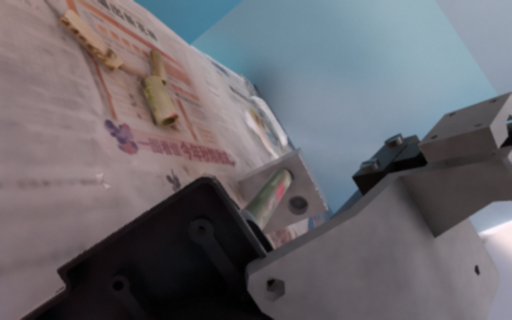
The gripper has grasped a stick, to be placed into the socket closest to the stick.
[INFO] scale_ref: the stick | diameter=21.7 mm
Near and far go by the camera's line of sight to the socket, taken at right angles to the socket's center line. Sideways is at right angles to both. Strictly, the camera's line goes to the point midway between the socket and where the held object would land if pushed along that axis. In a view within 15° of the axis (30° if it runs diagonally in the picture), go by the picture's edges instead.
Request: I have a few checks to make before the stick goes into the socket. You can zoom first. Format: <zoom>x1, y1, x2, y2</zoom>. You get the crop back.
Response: <zoom>220, 130, 320, 230</zoom>
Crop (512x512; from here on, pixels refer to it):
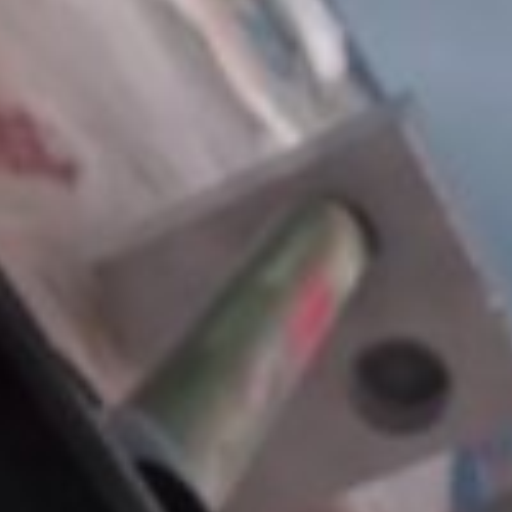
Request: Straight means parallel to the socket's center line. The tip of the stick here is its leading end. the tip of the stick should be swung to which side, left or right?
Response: left
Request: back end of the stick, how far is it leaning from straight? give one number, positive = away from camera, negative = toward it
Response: +7.6°
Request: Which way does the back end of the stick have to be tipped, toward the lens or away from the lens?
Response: Toward the lens
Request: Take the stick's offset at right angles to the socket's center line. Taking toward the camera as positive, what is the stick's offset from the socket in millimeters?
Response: 4 mm
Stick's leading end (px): [317, 245]
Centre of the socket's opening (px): [324, 246]
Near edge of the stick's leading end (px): [335, 201]
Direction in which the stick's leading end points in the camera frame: [0.33, -0.28, 0.90]
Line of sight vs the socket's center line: 16.9 degrees
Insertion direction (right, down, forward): [0.21, -0.20, 0.96]
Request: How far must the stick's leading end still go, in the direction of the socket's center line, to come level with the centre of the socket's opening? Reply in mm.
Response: Unclear at this size: probably 0 to 20 mm. A closer look would help.
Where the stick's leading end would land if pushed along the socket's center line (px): [325, 226]
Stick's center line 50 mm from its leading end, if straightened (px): [283, 320]
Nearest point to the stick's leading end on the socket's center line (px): [315, 266]
